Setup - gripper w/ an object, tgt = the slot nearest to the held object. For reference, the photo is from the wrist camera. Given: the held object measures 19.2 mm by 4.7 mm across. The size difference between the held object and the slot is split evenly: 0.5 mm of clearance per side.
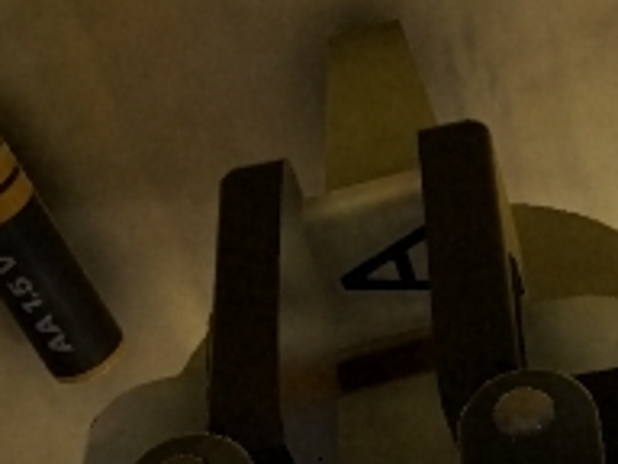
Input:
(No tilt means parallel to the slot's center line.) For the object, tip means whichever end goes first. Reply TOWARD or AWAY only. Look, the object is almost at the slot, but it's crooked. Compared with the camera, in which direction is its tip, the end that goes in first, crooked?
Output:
AWAY

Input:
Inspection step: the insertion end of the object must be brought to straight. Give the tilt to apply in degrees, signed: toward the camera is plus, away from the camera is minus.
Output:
6°

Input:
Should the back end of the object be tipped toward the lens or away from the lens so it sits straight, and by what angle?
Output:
Away from the lens, 6°

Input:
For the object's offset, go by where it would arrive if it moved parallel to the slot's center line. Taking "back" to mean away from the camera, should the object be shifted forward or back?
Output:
forward

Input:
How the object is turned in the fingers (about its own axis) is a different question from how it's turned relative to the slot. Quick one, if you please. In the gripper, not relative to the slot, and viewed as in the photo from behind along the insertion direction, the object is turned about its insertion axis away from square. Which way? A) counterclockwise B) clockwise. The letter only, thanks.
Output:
A

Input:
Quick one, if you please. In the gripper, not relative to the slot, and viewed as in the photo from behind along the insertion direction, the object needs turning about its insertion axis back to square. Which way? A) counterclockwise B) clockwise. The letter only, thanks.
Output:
B
